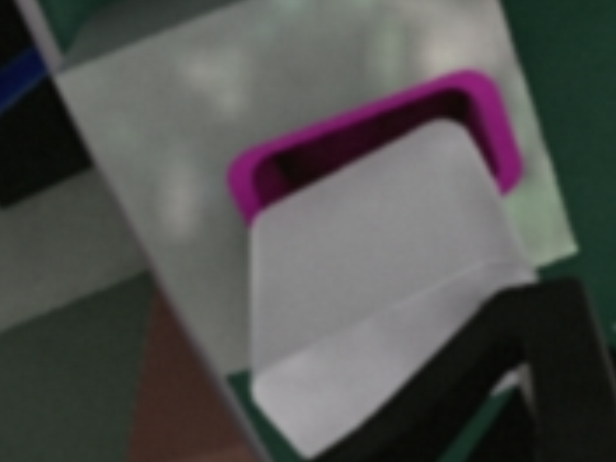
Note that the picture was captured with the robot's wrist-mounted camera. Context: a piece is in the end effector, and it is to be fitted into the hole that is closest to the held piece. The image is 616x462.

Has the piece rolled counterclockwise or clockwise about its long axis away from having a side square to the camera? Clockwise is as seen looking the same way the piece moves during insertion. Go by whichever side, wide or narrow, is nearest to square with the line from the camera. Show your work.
Across its leading end, its midline runs from x=272, y=266 to x=482, y=158
Square to the camera, that would run from x=259, y=238 to x=492, y=188
So it's rolled about 18° counterclockwise
Answer: Counterclockwise

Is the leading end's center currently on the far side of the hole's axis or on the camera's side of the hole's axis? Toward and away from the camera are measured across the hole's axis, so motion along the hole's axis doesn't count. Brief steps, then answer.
Leading end at x=375, y=213, hole at x=376, y=175
Gap along the axis ≈ 7.2 mm
Pushed straight in, it lands at x=372, y=197
Its miss has a component of 20.2 px away from the camera
Scale that way ≈ 3.99 px/mm
Offset = 20.2 / 3.99 = 5.1 mm
Answer: Far side

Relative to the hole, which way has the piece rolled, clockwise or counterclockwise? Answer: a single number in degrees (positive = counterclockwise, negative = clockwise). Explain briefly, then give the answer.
Across its leading end, its midline runs from x=272, y=266 to x=482, y=158
Matched to the hole, that would run from x=265, y=253 to x=488, y=171
So it's rolled about 8° counterclockwise
Answer: 8

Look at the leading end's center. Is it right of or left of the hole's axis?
Left

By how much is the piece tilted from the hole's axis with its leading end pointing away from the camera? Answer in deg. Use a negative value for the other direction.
-1

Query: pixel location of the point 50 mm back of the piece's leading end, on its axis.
x=408, y=368

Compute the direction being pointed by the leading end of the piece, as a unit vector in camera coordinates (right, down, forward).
[-0.08, -0.38, 0.92]

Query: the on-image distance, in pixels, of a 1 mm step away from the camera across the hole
4.0
